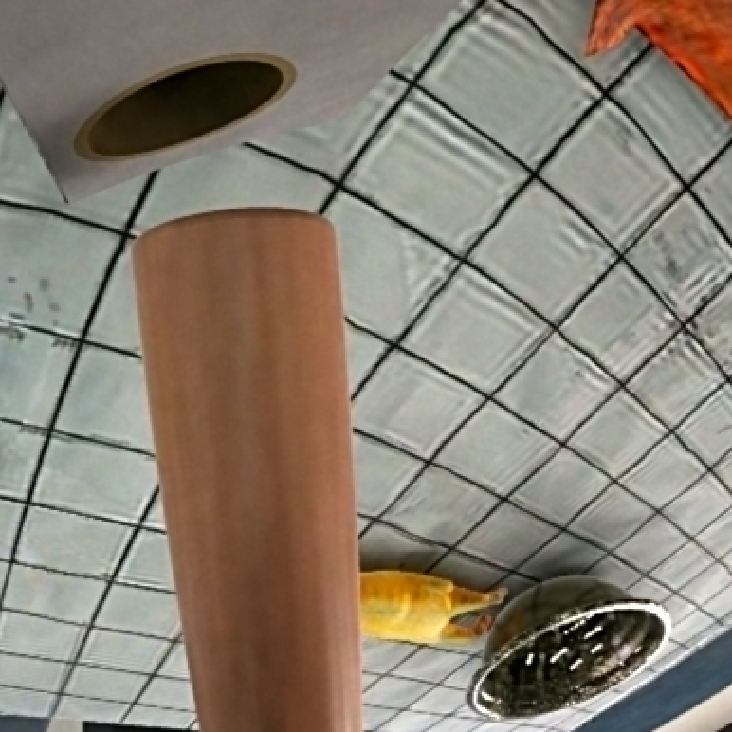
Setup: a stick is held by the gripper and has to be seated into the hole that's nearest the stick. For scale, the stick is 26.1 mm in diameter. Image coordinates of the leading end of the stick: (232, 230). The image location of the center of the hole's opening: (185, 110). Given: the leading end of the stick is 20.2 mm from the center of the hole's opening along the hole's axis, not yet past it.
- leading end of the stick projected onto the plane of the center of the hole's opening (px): (178, 103)
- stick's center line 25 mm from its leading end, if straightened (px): (298, 403)
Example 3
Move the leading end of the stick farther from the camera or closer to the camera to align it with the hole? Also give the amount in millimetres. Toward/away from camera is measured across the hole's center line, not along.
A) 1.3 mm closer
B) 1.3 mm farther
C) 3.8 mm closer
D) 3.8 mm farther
D
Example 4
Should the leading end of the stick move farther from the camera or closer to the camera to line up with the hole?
farther
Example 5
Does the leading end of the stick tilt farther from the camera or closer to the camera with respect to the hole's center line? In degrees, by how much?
4 degrees farther
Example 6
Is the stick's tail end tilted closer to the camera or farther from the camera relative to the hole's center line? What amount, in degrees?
4 degrees closer
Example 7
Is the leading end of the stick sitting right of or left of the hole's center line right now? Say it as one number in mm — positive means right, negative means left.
-0.5
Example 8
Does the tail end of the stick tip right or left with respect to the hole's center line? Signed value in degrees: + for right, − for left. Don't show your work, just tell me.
-15
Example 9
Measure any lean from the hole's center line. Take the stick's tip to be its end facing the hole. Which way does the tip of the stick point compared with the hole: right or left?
Right
